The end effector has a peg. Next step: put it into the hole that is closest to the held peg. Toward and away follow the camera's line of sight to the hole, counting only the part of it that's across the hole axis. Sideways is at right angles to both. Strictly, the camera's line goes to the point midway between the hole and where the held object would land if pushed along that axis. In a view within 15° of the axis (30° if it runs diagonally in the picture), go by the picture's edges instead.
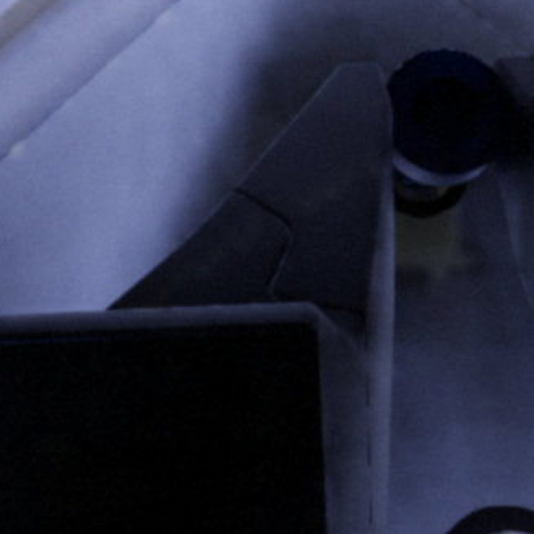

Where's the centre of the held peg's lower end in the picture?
[419, 159]
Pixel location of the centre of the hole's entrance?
[418, 167]
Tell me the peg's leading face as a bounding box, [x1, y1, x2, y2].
[386, 126, 453, 192]
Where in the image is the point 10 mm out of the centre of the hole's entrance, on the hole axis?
[434, 138]
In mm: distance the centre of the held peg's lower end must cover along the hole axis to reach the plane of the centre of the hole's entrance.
2.6 mm
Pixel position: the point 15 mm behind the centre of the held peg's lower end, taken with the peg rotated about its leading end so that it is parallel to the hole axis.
[444, 111]
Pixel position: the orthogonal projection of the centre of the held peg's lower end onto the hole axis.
[422, 160]
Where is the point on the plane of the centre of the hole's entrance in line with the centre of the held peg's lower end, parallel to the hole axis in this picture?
[415, 166]
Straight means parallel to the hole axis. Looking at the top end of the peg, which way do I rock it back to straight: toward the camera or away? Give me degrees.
Away from the camera, 13.6°
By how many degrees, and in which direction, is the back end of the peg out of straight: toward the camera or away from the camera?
13.6°, toward the camera
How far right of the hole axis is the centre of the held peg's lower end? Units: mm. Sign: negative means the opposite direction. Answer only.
-0.4
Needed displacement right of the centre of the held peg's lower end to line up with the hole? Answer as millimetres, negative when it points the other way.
0.4
